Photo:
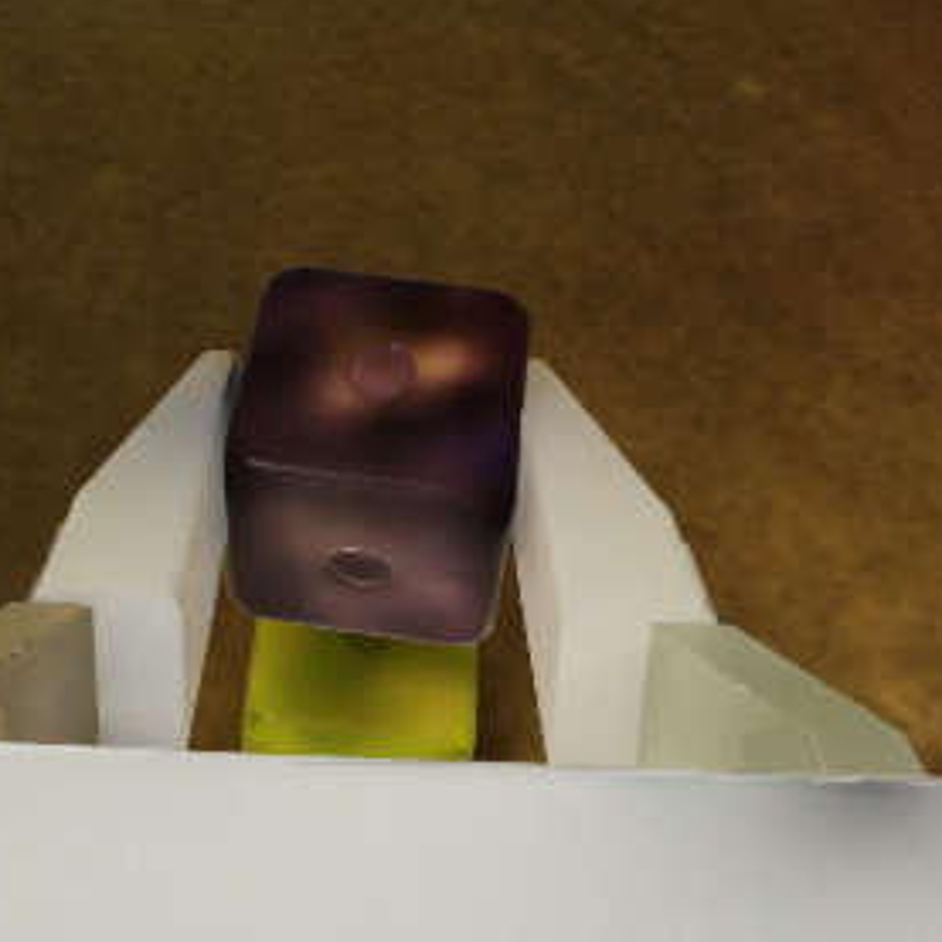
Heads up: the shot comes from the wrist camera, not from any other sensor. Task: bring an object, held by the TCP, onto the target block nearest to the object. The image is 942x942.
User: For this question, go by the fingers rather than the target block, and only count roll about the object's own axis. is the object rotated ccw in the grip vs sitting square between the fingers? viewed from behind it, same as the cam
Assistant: no
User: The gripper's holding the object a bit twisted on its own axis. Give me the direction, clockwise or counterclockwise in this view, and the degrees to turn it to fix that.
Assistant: Counterclockwise, 7°
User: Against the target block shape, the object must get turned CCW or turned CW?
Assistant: CCW
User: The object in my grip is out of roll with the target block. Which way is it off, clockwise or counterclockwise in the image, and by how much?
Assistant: Clockwise, by 4°.
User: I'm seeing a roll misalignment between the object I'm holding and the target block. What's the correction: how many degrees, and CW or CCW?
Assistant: 4° CCW
